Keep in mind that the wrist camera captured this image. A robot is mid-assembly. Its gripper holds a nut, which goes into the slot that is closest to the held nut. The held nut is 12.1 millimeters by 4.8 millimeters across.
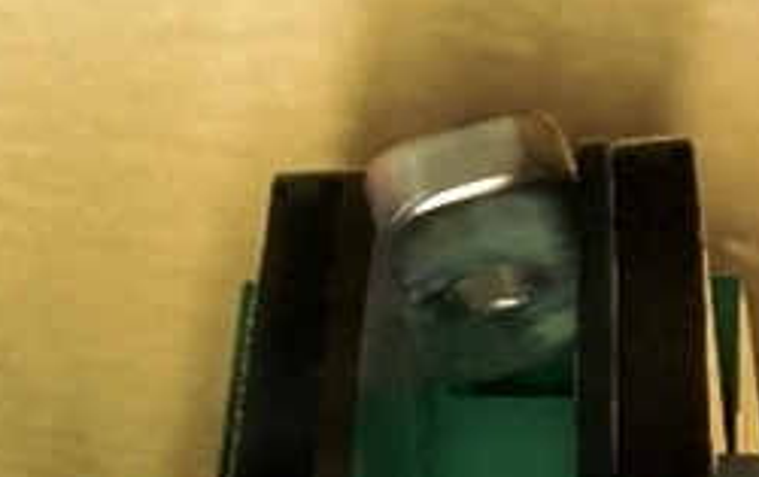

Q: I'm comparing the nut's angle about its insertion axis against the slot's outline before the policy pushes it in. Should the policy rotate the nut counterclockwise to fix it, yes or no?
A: No.

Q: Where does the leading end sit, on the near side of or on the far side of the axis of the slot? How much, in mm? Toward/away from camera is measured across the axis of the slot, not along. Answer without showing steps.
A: 0 mm

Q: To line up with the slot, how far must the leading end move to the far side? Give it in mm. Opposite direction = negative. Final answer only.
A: 0

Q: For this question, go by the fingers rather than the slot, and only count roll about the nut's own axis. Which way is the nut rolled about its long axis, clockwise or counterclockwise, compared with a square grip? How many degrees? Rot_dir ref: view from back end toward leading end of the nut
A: counterclockwise, 12°

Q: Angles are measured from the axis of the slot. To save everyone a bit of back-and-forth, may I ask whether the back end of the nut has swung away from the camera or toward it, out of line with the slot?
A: Toward

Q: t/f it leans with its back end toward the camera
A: true
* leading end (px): [510, 341]
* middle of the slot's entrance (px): [549, 356]
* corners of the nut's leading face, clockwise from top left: [424, 330], [576, 287], [596, 352], [442, 396]
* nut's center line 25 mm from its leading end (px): [464, 162]
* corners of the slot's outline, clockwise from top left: [451, 317], [652, 315], [649, 397], [444, 398]
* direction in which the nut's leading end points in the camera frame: [0.12, 0.48, 0.87]
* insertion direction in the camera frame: [0.14, 0.56, 0.81]

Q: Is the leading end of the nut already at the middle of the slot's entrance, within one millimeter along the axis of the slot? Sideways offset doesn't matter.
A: no
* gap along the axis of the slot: 3 mm
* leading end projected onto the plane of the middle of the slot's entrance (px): [517, 368]
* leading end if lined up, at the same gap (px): [542, 330]
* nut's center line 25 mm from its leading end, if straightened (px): [453, 125]
